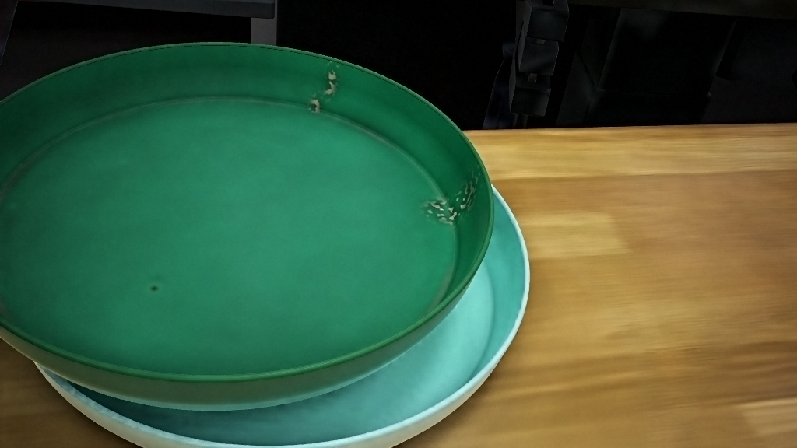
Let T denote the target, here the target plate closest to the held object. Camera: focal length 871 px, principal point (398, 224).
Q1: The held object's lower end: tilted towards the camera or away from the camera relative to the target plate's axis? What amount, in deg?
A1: Towards, 1°

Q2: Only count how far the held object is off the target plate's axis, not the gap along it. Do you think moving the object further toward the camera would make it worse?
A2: No

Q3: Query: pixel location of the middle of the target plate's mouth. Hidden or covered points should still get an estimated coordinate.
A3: (277, 234)

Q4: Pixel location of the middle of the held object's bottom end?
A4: (229, 224)

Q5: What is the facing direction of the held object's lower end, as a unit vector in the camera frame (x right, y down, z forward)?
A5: [-0.11, 0.77, 0.63]

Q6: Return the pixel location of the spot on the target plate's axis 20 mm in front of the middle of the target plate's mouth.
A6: (278, 191)

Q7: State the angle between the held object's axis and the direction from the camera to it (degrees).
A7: 50°

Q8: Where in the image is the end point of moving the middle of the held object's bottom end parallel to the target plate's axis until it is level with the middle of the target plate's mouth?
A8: (229, 229)

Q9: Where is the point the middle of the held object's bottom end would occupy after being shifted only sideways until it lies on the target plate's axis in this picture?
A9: (277, 229)
